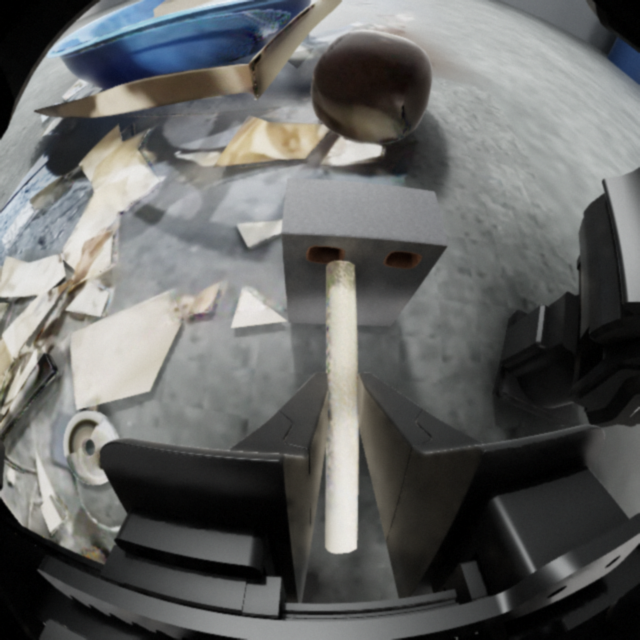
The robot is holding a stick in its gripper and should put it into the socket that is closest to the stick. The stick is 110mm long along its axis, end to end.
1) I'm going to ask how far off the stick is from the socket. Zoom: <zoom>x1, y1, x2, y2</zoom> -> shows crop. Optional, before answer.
<zoom>230, 210, 400, 380</zoom>
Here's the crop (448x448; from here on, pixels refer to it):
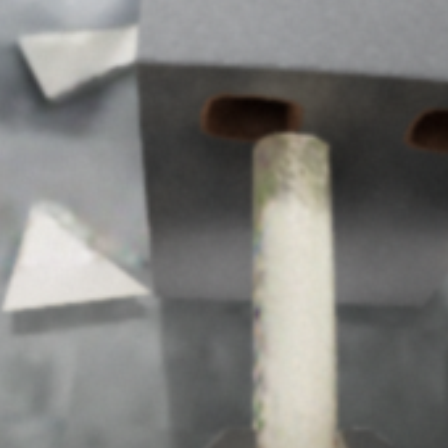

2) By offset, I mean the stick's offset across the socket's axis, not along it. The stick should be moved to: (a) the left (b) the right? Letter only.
a

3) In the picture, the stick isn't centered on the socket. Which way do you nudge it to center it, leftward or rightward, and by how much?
Leftward, 6 mm

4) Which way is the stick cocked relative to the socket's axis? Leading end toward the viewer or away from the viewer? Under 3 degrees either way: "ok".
toward

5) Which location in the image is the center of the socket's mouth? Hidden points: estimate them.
[251, 119]

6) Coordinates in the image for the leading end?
[290, 143]

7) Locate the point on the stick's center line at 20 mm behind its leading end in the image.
[292, 269]

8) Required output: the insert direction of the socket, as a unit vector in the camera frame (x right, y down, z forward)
[0.01, -0.93, 0.37]

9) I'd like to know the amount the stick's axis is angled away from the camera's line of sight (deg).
64

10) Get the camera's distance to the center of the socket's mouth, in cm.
12.7 cm

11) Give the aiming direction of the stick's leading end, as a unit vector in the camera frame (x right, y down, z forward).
[0.00, -0.96, 0.28]

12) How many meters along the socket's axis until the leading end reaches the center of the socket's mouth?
0.003 m

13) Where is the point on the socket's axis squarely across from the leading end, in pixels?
[251, 137]

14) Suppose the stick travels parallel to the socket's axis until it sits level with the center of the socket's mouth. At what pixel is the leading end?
[289, 125]

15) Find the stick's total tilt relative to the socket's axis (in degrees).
6
